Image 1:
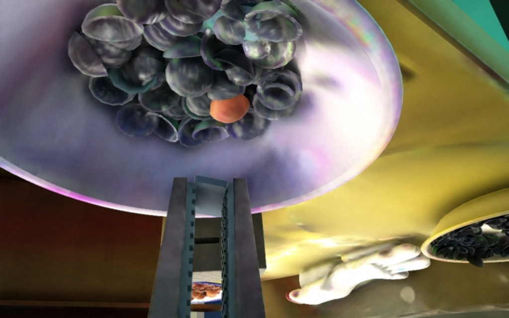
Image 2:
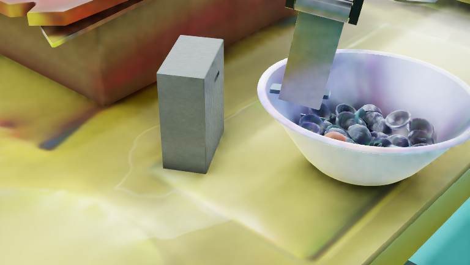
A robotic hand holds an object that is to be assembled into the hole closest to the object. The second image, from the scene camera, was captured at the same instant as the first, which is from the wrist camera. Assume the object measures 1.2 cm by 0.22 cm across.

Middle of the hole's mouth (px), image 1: (207,240)
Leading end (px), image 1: (207,212)
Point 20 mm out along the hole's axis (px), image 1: (207,228)
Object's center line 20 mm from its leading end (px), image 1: (209,195)
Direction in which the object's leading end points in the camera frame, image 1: [-0.14, 0.45, 0.88]
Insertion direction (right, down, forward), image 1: [-0.12, 0.46, 0.88]
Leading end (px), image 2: (270,87)
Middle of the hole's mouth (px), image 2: (216,76)
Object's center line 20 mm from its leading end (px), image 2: (304,91)
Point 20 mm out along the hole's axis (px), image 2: (250,80)
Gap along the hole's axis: 32 mm
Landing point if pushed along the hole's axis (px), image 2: (216,81)
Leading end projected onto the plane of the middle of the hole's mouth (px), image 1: (207,234)
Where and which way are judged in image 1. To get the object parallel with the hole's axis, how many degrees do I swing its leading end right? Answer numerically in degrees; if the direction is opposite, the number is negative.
1
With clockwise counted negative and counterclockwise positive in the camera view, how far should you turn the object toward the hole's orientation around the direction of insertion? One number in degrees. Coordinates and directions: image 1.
+13°
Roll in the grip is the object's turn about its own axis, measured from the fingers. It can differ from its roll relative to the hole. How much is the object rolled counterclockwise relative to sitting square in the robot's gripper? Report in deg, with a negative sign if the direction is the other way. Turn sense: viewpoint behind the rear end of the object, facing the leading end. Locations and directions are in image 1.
-10
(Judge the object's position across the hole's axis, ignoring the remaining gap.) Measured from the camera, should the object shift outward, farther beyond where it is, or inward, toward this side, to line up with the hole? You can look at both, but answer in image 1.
Inward
